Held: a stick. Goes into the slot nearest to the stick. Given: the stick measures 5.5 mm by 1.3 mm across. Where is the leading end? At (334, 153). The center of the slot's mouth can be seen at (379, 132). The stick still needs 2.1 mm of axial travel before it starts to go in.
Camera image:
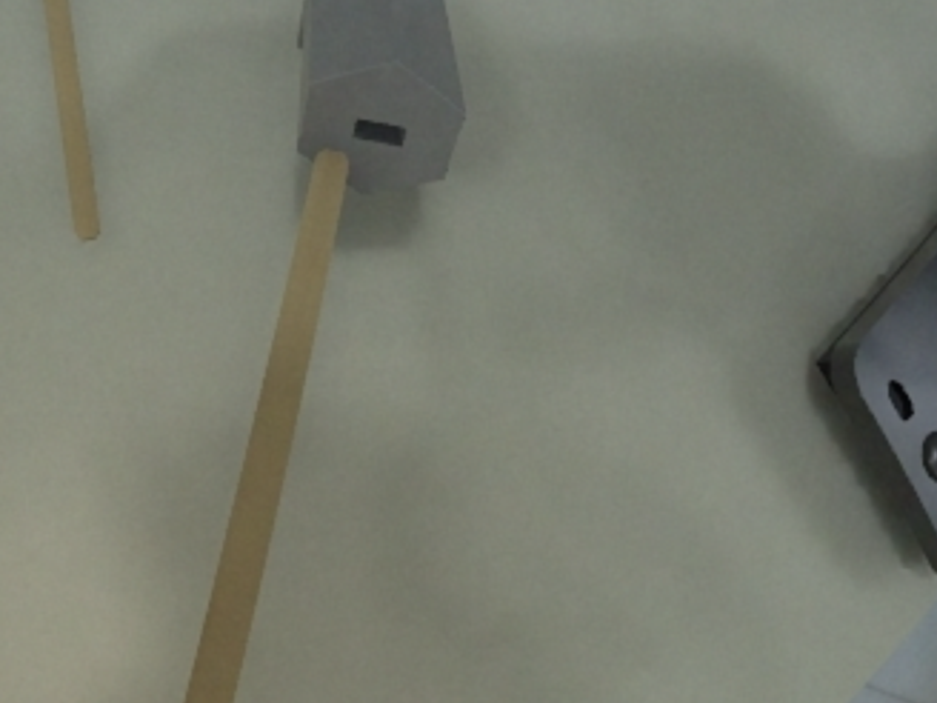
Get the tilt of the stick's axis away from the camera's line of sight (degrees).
39
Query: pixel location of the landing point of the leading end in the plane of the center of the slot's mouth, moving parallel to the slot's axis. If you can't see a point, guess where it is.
(334, 147)
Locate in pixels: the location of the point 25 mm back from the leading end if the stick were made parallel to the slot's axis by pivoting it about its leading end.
(331, 248)
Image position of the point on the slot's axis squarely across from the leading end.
(380, 139)
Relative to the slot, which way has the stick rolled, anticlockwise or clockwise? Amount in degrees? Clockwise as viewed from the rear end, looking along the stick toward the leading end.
0 deg
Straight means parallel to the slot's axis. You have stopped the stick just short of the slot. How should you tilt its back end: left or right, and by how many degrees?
Right, 7°
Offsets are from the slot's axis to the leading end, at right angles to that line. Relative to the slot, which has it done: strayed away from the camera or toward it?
away
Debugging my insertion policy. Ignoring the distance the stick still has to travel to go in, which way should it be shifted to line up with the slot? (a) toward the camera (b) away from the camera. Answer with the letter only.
a
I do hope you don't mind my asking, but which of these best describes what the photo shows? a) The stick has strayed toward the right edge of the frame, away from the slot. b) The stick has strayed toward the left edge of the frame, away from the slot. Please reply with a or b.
b
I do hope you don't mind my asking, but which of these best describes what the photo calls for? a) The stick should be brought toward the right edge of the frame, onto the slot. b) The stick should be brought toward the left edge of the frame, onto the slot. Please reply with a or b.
a
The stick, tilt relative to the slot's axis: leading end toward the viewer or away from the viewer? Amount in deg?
2 deg toward
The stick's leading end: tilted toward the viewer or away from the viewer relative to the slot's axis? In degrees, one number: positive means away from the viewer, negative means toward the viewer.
-2
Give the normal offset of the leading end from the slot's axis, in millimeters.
8.3
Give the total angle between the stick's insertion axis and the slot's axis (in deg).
7
